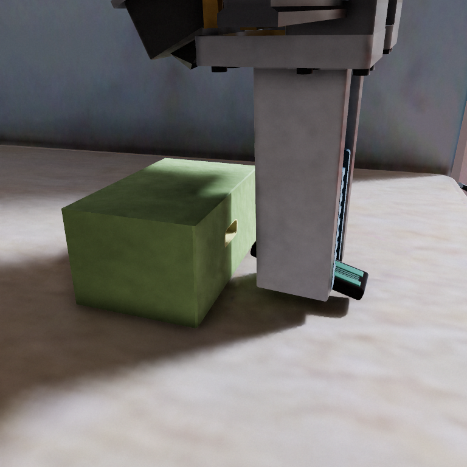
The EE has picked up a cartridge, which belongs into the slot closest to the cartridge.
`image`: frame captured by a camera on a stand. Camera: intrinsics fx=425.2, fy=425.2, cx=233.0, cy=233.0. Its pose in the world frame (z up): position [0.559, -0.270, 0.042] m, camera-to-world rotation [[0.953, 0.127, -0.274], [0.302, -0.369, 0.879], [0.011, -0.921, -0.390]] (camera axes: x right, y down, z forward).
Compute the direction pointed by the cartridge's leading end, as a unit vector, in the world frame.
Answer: [-0.97, 0.07, 0.24]
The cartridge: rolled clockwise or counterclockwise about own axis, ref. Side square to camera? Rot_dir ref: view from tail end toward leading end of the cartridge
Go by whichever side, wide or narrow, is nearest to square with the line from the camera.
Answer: counterclockwise
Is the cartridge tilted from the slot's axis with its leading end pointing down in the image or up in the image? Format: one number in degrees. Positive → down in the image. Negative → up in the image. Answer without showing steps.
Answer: -14
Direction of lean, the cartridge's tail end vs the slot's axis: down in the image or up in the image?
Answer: down
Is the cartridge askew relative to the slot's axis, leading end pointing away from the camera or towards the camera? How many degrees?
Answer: 2° towards
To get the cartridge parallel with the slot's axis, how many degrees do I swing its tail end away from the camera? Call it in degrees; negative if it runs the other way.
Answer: -2
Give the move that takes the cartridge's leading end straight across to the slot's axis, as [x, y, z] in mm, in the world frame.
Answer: [0.0, 0.2, 2.6]
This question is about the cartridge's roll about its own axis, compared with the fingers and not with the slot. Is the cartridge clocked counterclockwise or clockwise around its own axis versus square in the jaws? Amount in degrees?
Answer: 1° counterclockwise
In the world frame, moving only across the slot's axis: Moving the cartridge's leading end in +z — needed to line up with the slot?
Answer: yes
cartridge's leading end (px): (256, 242)
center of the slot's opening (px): (231, 232)
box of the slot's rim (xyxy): [225, 220, 236, 245]
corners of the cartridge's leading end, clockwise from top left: (263, 229), (260, 239), (248, 256), (251, 245)
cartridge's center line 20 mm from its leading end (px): (309, 263)
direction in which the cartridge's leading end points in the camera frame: [-0.90, -0.37, 0.23]
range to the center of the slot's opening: 15.3 cm
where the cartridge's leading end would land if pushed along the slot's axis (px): (231, 238)
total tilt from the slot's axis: 14°
